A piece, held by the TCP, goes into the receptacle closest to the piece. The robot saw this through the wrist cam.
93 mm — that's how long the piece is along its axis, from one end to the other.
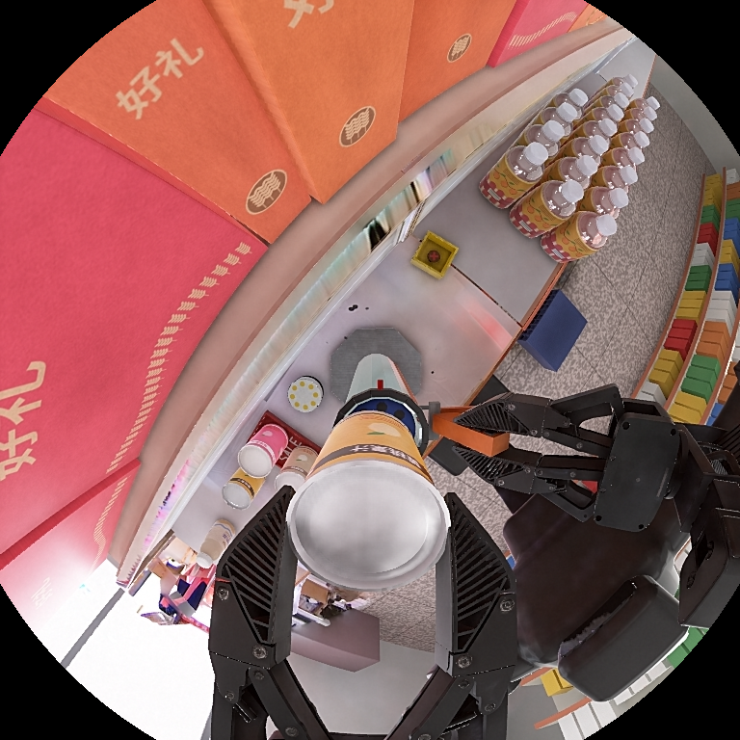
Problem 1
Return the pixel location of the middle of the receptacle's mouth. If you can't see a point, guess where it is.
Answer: [381, 436]

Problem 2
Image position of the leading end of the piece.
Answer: [370, 455]

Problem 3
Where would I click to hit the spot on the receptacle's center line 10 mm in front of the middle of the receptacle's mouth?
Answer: [381, 441]

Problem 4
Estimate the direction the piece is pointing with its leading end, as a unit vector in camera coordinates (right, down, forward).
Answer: [0.01, -0.05, 1.00]

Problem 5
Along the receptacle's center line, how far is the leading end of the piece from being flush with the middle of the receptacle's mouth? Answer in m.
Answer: 0.042 m

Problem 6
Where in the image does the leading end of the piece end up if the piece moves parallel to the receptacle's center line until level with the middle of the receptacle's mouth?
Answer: [370, 432]

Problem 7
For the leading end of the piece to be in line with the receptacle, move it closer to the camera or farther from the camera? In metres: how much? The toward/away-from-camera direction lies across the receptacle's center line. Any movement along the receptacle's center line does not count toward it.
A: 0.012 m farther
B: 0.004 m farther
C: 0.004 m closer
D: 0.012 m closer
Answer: B

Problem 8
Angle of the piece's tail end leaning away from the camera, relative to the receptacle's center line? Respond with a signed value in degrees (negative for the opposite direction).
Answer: -6.9

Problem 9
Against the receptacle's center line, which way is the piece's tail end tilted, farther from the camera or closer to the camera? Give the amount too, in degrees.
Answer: 6.9 degrees closer

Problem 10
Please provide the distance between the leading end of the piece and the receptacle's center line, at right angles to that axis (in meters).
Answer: 0.009
